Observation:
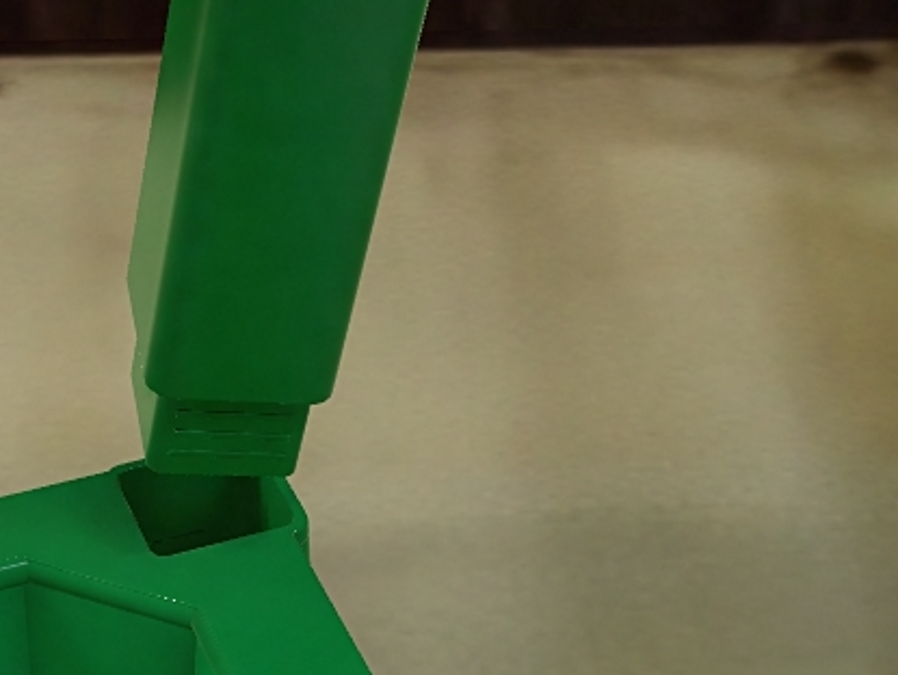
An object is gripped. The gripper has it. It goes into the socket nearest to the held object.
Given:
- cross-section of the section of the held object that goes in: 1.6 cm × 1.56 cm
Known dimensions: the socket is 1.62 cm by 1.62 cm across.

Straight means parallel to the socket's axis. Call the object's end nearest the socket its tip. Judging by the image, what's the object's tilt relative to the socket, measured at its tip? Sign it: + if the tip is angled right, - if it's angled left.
-13°
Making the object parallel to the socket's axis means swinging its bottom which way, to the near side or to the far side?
Near side
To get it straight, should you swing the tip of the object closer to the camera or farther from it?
closer
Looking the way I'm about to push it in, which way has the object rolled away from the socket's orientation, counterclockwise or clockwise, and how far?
Clockwise, 10°.
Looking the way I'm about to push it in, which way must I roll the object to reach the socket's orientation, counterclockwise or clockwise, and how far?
Counterclockwise, 10°.
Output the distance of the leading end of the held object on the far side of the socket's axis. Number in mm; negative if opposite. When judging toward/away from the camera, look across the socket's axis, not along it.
-5.2
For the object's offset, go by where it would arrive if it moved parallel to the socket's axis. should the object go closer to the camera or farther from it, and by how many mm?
farther from the camera, 5.2 mm
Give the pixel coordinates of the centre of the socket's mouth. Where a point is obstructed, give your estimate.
[204, 496]
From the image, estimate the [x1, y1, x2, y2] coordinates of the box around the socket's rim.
[113, 439, 298, 558]
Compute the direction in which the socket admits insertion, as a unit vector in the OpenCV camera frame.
[0.02, 0.77, 0.64]
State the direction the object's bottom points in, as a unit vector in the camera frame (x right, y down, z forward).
[-0.20, 0.72, 0.66]
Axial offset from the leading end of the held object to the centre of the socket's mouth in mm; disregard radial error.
13.0 mm
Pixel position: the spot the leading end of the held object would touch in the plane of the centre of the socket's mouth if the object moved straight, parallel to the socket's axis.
[221, 525]
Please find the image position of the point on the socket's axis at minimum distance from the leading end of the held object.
[195, 399]
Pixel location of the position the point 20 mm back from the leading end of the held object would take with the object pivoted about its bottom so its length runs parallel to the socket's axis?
[198, 262]
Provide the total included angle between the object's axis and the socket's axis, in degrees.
13°
